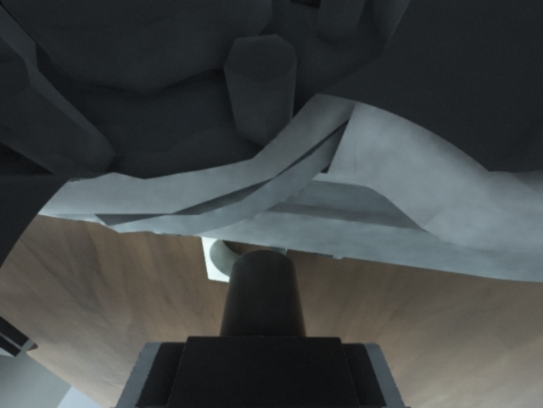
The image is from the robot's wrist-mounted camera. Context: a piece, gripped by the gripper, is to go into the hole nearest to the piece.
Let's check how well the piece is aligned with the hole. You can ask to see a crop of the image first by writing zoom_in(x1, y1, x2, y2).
zoom_in(110, 108, 410, 408)
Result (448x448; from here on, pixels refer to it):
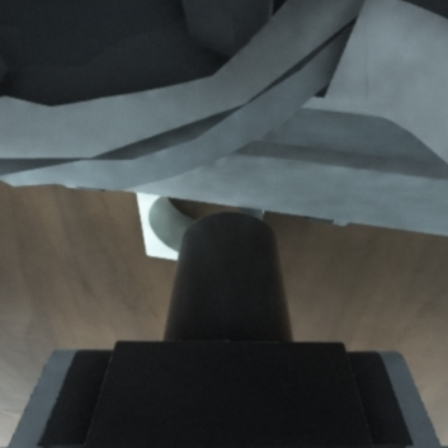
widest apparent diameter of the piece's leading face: 99 px
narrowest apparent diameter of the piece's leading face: 71 px

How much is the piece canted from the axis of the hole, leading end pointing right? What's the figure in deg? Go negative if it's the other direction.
-7

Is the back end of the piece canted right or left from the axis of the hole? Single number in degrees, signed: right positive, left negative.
+7
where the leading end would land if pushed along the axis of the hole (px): (233, 229)
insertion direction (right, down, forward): [0.13, -0.59, 0.80]

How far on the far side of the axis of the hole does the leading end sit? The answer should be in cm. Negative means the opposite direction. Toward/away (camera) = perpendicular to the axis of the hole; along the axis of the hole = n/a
-0.40

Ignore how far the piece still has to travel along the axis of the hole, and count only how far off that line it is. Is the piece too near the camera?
Yes
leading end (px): (229, 248)
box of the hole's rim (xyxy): [148, 189, 251, 260]
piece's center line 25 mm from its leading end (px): (228, 311)

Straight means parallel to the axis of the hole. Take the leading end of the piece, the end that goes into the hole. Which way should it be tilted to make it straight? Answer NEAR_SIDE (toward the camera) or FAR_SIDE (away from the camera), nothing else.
NEAR_SIDE

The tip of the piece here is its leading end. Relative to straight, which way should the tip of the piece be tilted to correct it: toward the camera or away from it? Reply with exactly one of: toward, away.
toward
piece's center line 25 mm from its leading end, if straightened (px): (216, 316)
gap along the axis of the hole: 0.89 cm
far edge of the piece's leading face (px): (221, 281)
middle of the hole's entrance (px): (199, 228)
